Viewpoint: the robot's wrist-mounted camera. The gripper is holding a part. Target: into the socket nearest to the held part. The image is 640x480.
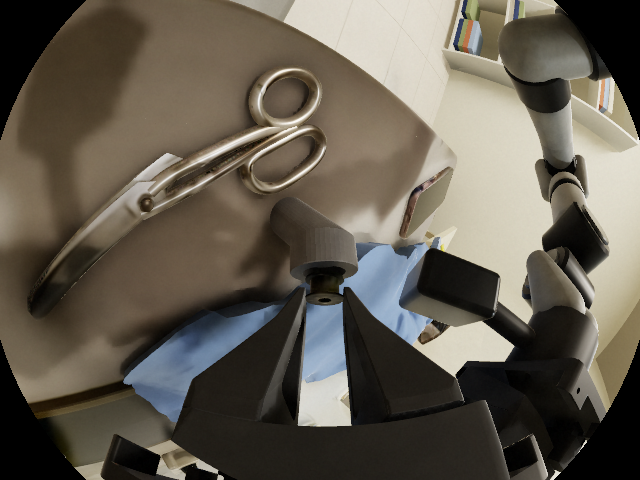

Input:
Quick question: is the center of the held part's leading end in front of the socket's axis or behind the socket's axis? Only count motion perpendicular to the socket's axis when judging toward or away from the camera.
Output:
behind
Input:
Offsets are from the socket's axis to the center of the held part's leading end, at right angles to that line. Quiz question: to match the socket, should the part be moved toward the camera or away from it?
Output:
Toward it
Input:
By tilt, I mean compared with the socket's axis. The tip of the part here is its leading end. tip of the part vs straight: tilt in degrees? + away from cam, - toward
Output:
+7°
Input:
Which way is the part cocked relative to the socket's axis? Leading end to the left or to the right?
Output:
right
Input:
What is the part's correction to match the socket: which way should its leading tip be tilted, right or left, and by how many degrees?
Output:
Left, 3 degrees
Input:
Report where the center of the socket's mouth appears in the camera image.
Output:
(324, 273)
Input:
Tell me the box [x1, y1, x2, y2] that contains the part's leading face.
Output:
[305, 270, 344, 286]
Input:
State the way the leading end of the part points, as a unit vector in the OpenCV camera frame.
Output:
[0.01, -0.84, 0.55]
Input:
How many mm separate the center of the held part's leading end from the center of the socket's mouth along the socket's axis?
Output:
2.5 mm
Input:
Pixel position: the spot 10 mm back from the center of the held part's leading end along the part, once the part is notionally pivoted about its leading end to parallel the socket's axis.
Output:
(325, 297)
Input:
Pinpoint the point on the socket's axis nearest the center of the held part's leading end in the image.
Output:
(324, 277)
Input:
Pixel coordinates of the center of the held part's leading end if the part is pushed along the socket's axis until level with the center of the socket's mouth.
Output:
(324, 274)
